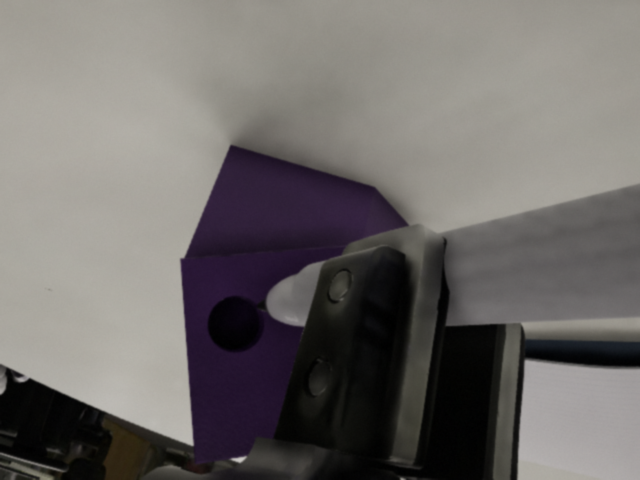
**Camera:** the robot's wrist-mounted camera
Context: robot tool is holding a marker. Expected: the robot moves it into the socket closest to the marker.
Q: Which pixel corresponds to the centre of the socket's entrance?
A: [236, 323]
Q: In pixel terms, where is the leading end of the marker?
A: [261, 305]
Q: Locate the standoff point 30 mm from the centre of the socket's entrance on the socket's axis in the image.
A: [244, 325]
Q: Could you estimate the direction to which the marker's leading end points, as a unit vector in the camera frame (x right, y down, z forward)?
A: [-0.58, 0.16, 0.80]
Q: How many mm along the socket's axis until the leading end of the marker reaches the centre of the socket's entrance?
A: Can't tell exactly from nearly end-on: roughly 2 to 20 mm. A look from the side would settle it.
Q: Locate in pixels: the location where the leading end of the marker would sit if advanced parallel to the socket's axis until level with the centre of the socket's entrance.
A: [257, 306]
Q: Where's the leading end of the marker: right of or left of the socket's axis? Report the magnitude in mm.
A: Right, 6.0 mm
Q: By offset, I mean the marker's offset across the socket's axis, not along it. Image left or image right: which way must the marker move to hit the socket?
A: Image left
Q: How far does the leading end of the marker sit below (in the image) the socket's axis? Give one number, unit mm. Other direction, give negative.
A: -5.1
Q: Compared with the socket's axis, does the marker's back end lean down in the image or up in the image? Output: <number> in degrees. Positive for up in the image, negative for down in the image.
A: +3
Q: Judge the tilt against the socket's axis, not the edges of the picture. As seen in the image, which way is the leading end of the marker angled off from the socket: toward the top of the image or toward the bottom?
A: bottom
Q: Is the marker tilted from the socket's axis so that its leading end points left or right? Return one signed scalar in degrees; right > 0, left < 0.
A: -24
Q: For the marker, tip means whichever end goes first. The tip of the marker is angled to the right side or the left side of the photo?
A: It is angled to the left side.
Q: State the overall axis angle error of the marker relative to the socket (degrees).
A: 24 deg
